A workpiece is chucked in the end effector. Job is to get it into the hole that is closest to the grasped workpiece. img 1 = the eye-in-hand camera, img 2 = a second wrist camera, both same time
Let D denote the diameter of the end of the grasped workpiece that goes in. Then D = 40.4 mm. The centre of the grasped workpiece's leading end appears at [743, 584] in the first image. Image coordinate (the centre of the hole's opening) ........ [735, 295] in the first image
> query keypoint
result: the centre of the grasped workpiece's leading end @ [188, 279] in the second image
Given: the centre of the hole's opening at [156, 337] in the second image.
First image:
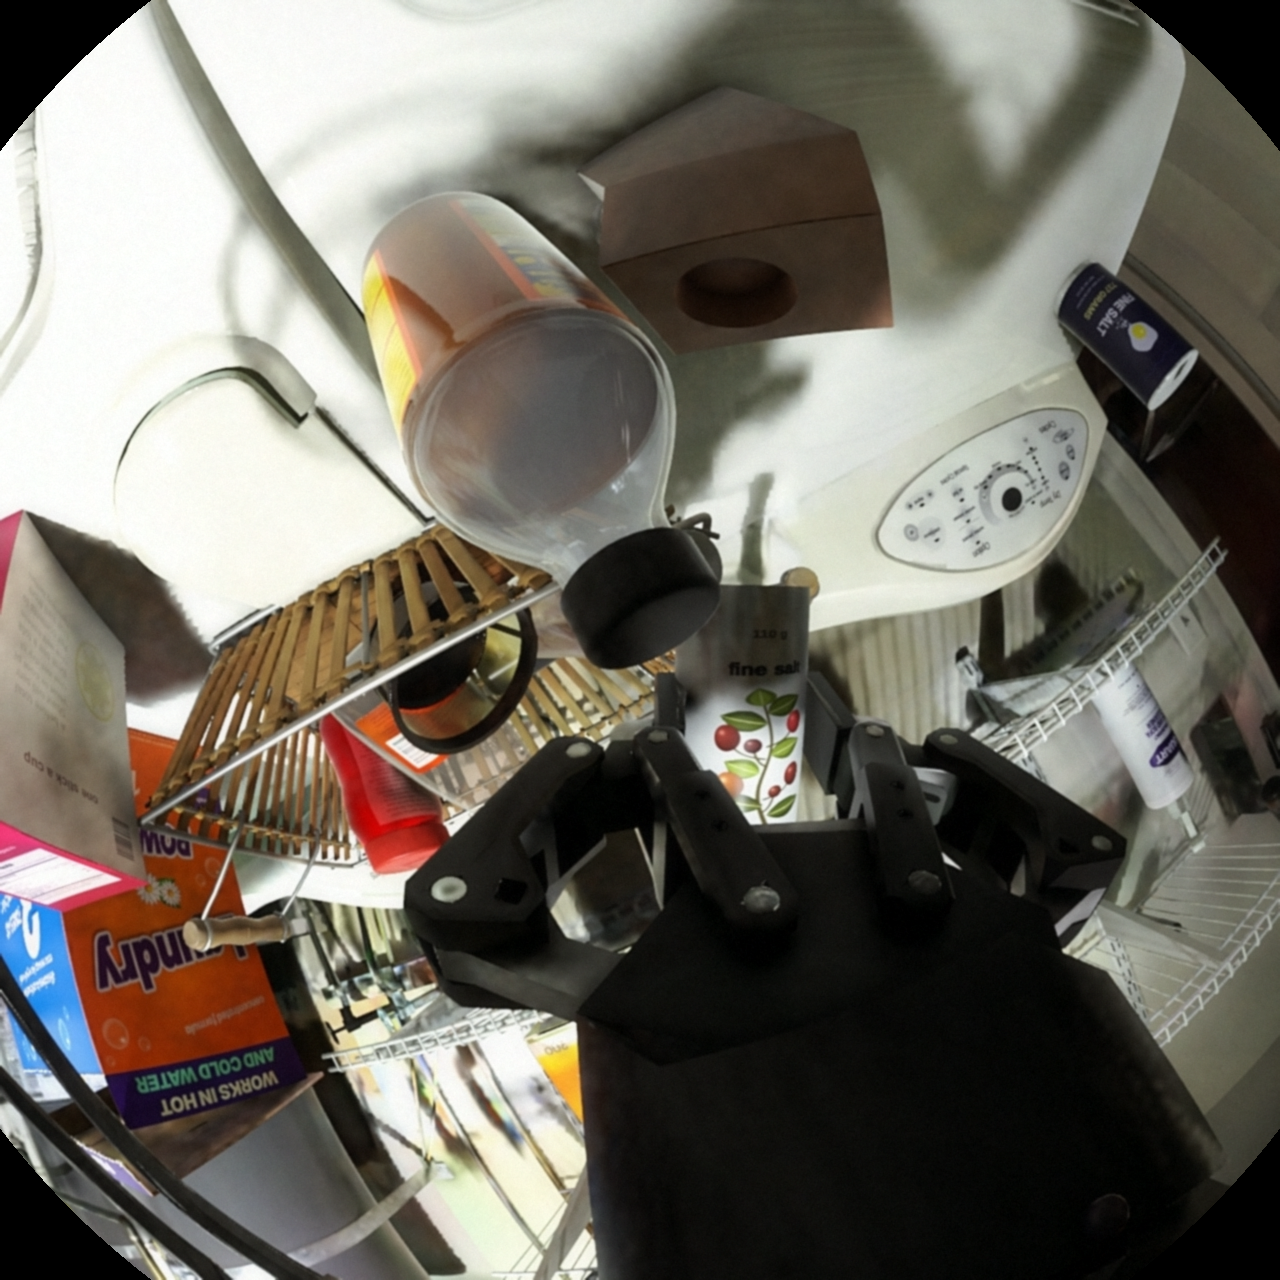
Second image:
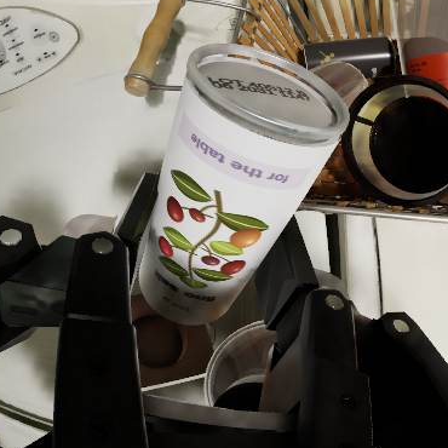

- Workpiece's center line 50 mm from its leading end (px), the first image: [737, 746]

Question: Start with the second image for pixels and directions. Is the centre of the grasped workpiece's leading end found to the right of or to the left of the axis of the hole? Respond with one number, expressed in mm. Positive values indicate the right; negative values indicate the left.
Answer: 0.5

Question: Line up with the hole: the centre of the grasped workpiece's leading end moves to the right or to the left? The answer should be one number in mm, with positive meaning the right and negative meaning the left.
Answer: -0.5
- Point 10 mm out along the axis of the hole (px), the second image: [158, 334]
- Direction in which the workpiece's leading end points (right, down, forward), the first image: [0.01, -0.99, -0.10]
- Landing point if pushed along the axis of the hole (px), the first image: [734, 296]
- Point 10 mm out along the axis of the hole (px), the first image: [737, 317]

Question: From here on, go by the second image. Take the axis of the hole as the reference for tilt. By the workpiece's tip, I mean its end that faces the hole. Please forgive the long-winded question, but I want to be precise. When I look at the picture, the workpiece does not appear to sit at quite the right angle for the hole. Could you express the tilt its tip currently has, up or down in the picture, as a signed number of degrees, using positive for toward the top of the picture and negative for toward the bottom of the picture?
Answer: -7°

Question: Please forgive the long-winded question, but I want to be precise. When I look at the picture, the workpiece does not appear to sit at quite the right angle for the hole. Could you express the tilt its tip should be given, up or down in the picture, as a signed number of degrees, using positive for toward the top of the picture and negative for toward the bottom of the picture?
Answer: +7°
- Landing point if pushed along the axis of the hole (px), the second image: [157, 337]
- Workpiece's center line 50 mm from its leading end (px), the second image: [224, 195]
